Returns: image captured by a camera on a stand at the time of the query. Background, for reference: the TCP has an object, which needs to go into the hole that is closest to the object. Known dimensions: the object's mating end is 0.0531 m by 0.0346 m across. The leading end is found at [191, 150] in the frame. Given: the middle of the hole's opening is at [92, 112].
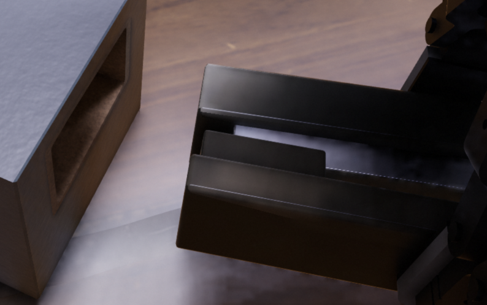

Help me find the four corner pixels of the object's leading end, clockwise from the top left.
[206, 56], [185, 187], [174, 248], [195, 121]
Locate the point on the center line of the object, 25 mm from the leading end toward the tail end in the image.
[268, 164]
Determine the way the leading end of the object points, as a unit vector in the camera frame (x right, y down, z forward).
[-0.98, -0.16, 0.13]
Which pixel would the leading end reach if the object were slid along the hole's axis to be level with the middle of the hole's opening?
[92, 112]
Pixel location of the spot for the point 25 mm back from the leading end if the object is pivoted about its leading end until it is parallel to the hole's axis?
[265, 179]
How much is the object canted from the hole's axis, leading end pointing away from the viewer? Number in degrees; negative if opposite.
-6.8
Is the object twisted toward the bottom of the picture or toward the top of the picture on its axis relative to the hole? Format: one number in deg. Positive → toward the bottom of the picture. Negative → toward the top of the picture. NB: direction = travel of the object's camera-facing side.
-5.2
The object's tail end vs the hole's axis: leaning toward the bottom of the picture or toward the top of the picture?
Up
